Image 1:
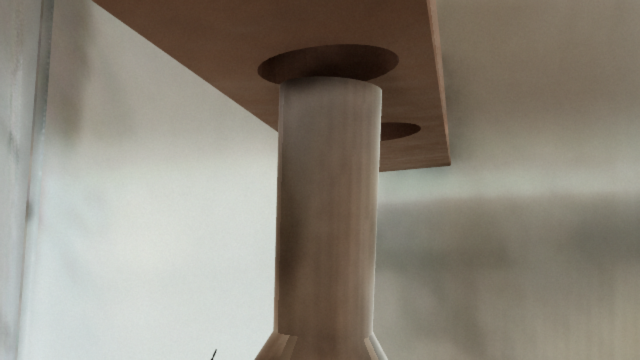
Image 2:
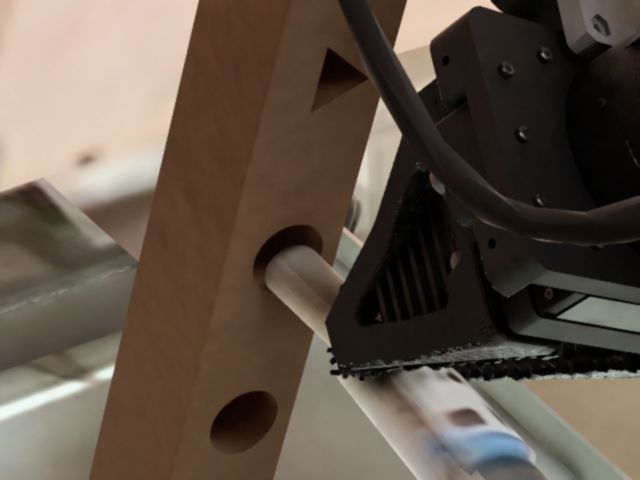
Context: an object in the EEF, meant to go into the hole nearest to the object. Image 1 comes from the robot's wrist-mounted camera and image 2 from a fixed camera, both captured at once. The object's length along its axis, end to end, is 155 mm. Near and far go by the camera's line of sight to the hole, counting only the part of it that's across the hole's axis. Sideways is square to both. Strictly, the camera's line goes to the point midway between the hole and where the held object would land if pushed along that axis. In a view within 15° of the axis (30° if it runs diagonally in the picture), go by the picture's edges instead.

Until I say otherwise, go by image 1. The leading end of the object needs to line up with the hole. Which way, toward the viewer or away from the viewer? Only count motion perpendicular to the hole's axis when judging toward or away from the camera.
Toward
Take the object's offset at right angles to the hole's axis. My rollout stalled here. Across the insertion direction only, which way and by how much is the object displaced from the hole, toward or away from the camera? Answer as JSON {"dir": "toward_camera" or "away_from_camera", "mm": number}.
{"dir": "away_from_camera", "mm": 2}
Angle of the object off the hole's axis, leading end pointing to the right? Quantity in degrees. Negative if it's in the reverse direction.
7
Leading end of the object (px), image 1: (330, 87)
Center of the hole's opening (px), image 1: (328, 67)
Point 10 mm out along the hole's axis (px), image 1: (331, 128)
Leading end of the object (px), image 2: (291, 268)
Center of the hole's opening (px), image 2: (288, 258)
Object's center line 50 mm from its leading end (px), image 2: (377, 363)
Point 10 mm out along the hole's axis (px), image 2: (307, 276)
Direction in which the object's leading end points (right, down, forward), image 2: [-0.45, -0.48, 0.75]
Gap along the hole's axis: 3 mm
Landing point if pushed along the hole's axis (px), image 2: (286, 263)
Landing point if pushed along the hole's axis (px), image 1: (329, 70)
